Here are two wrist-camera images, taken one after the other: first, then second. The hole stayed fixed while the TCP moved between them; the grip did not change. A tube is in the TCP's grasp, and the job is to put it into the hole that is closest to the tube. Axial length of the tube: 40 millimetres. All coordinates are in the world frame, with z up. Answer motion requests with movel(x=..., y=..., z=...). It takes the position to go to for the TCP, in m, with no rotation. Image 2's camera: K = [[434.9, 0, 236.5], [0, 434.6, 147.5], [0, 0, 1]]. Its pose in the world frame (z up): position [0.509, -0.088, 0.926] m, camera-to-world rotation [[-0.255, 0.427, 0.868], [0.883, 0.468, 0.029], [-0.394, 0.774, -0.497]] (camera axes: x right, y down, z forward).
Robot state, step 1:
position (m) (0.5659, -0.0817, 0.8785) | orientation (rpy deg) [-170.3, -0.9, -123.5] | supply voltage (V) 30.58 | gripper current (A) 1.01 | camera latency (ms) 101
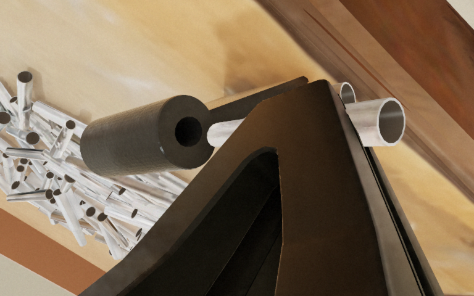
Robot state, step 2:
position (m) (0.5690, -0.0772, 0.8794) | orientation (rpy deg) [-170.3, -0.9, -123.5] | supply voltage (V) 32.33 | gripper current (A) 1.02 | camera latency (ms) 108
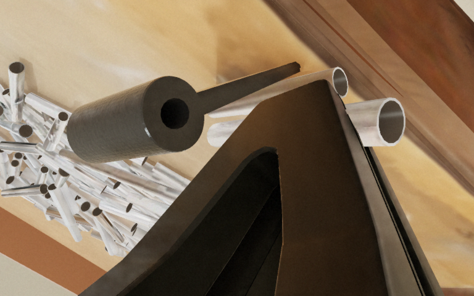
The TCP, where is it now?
(0.5690, -0.0772, 0.8794)
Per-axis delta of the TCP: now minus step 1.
(0.0031, 0.0045, 0.0009)
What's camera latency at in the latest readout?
108 ms
